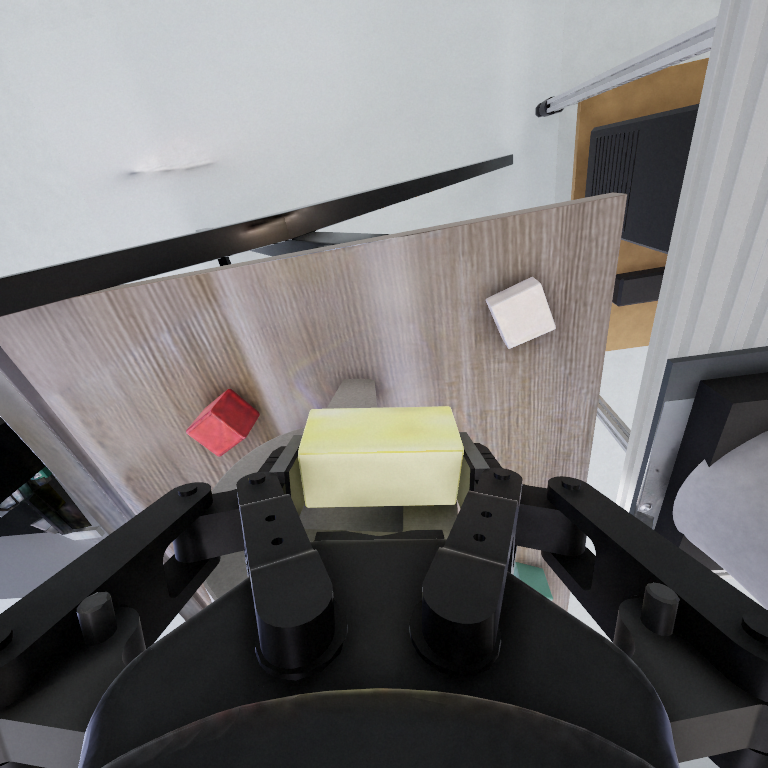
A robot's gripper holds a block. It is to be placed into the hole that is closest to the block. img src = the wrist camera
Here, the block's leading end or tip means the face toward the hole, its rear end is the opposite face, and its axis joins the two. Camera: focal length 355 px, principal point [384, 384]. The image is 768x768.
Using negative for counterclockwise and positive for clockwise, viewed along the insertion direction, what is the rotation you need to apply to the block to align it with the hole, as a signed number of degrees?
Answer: +4°
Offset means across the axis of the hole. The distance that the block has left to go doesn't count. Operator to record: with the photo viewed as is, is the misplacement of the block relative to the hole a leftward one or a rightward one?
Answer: Rightward
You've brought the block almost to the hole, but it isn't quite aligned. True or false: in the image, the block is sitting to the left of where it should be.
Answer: False
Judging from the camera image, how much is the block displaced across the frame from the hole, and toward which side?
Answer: 22.2 mm toward the right
